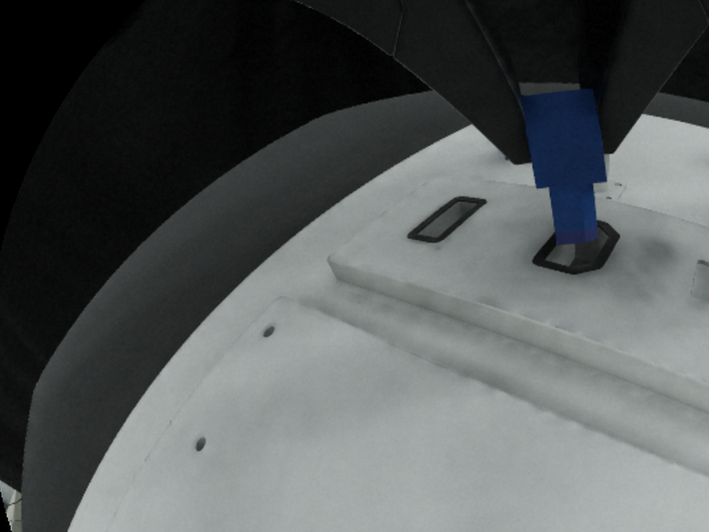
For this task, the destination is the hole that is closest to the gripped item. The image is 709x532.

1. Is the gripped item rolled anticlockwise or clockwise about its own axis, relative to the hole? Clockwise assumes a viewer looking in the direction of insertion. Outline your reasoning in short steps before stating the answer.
Across its bottom, its midline runs from [556, 233] to [594, 230]
Matched to the hole, that would run from [557, 231] to [593, 232]
So it's rolled about 24° anticlockwise
Answer: Anticlockwise
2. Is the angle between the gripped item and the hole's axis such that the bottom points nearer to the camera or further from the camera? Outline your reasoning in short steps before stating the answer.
If it were straight, the gripped item would be seen about 58° from end-on
It's seen about 76° from end-on
Its top leans 76 - 58 = 18° further from the camera, so its bottom points nearer to the camera
Answer: Nearer
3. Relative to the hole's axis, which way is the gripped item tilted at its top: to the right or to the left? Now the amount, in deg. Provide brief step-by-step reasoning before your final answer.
Bottom at [575, 231]
20 mm back along its center line: [561, 134]
If it were straight, that would be at [574, 138]
The difference has a component of 14.1 px to the left
At about 5.55 px/mm, that's 14.1 / 5.55 = 2.5 mm
Its top leans asin(2.5 / 20) = 7° that way, so its bottom points to the right
Answer: 7° left
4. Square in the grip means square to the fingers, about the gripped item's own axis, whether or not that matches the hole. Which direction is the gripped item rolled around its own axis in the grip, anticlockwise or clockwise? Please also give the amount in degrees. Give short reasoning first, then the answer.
Across its bottom, its midline runs from [556, 233] to [594, 230]
Square in the fingers, that would run from [556, 234] to [594, 230]
So it's rolled about 2° clockwise
Answer: 2° clockwise
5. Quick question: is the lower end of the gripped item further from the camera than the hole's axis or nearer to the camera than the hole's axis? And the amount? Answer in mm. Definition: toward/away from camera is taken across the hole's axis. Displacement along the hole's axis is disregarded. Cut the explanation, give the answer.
4.1 mm nearer
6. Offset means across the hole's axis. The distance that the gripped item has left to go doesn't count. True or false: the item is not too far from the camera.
True
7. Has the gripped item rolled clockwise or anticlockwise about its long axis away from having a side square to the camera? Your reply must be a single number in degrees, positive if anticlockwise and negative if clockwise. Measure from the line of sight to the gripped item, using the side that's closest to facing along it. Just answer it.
2
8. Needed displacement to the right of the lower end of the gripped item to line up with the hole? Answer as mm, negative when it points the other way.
1.3
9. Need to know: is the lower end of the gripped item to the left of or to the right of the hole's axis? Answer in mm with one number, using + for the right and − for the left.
-1.3
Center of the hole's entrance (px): [581, 242]
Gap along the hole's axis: 5.3 mm
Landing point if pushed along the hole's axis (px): [575, 253]
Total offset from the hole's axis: 4.3 mm
